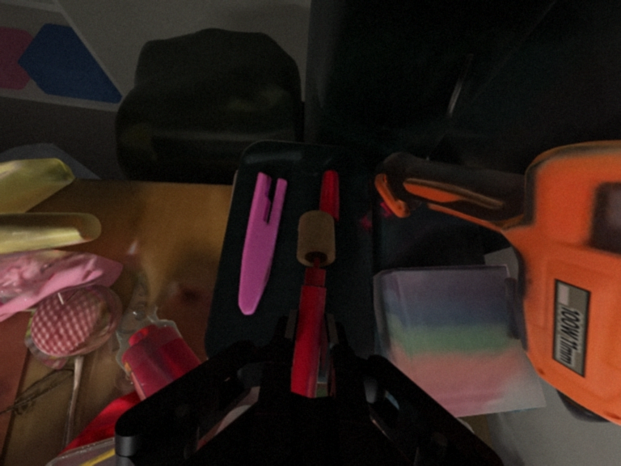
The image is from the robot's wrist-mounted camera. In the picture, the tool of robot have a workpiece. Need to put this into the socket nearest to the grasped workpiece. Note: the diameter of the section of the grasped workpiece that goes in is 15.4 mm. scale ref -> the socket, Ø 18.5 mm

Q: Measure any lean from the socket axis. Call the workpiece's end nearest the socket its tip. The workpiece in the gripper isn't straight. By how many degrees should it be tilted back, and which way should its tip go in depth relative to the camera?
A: 25.0°, tip away from the camera
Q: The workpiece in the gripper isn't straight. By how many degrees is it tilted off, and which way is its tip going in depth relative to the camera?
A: 25.0°, tip toward the camera
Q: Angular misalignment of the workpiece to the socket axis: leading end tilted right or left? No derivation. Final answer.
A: Right
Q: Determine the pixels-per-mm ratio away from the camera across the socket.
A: 0.7
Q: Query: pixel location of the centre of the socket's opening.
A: (316, 257)
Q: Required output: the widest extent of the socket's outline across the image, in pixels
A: 23
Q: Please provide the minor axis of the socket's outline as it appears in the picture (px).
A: 12
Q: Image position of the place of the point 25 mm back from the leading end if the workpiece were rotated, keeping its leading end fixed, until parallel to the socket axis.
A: (316, 287)
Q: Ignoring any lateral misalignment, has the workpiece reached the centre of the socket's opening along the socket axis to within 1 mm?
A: Yes
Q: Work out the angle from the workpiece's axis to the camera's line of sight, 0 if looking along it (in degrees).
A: 83.8
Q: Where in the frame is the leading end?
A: (317, 257)
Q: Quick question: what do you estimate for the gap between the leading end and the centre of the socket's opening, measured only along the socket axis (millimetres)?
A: 1
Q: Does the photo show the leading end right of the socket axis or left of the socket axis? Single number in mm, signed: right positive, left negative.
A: +1
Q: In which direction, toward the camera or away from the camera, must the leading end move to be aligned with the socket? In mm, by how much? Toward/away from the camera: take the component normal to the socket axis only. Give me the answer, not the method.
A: 2 mm away
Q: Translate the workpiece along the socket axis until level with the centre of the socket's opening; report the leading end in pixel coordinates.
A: (317, 256)
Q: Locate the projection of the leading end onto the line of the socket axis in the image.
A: (315, 258)
